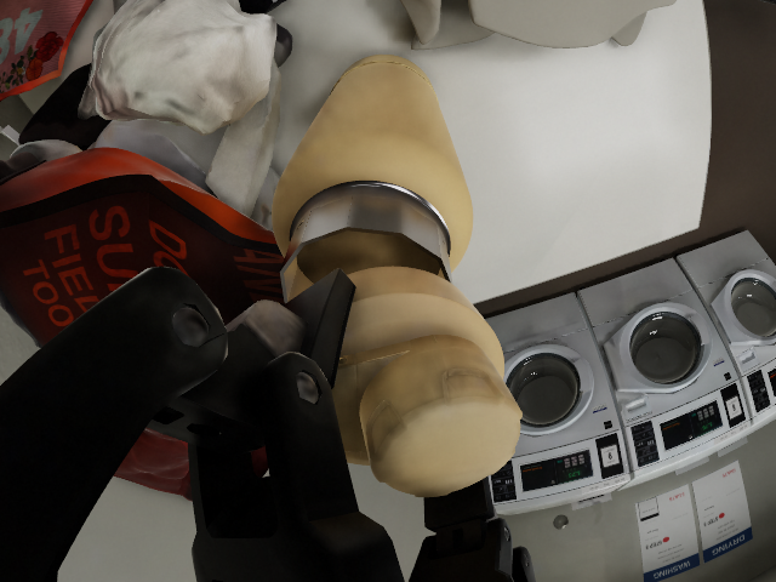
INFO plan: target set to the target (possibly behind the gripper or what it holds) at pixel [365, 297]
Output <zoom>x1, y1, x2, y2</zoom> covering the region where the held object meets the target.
<zoom>210, 110, 640, 540</zoom>
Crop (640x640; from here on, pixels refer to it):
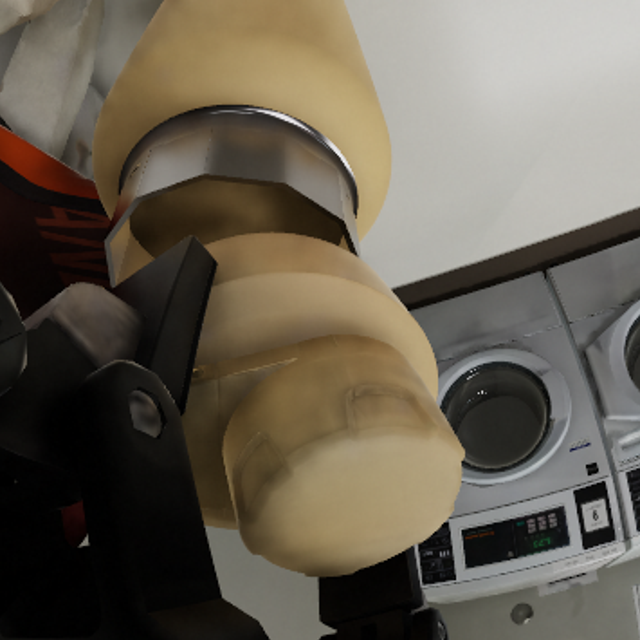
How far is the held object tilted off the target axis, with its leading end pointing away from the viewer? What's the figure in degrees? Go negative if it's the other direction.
24
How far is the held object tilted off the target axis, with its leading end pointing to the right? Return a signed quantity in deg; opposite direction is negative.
-8
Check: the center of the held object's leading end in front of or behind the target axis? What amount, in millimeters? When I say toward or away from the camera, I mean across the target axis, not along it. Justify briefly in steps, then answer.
Leading end at (262, 372), target at (232, 278)
Gap along the axis ≈ 20.4 mm
Pushed straight on, it lands at (264, 302)
Its miss has a component of 22.8 px away from the viewer
Scale that way ≈ 2.54 px/mm
Offset = 22.8 / 2.54 = 9.0 mm
So: behind, 9.0 mm
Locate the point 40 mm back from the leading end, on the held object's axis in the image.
(295, 506)
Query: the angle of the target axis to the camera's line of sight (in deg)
50 degrees
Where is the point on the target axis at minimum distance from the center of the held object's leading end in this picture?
(226, 349)
